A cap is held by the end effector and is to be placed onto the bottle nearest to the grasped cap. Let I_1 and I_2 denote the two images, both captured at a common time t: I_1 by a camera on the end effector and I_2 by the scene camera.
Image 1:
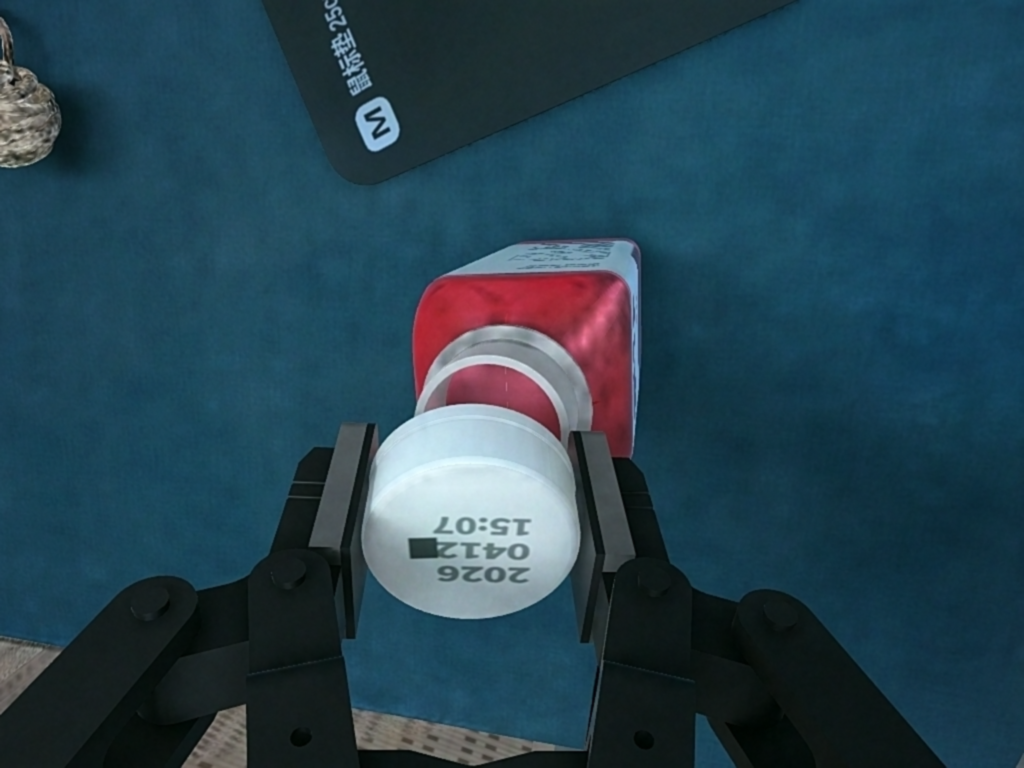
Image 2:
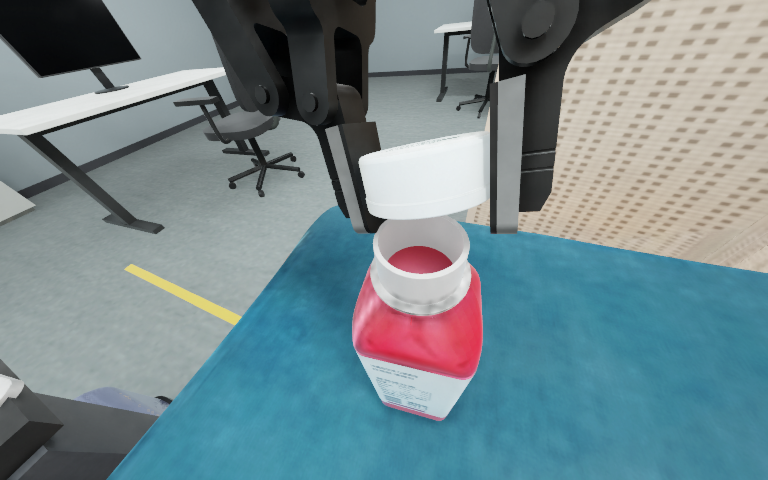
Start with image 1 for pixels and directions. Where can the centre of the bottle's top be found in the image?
[490, 433]
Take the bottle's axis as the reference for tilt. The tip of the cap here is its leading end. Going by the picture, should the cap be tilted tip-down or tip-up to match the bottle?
tip-down
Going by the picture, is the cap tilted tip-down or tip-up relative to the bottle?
tip-up
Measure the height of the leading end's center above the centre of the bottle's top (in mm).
13.0
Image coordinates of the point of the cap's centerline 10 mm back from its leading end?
[471, 521]
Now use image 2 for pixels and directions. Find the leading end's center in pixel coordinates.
[427, 198]
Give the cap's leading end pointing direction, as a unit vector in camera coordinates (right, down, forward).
[0.19, 0.90, 0.39]
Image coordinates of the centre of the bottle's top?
[419, 239]
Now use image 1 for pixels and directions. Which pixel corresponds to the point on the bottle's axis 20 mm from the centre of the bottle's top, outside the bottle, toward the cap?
[468, 466]
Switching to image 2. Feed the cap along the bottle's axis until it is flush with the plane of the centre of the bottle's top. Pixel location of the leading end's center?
[425, 226]
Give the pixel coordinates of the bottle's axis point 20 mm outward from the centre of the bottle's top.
[421, 191]
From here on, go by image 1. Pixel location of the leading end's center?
[472, 486]
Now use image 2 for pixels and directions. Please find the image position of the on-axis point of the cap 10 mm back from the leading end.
[423, 167]
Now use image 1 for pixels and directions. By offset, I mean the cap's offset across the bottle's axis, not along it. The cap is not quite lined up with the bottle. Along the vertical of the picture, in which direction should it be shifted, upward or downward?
Upward
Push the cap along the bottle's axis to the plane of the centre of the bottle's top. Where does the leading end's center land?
[486, 463]
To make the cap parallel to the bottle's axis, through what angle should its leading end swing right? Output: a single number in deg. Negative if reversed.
12
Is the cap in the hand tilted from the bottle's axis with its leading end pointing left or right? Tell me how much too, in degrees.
12 degrees left
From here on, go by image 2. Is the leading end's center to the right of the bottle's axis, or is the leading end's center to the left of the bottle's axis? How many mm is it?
2.0 mm right
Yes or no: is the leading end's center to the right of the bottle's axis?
Yes
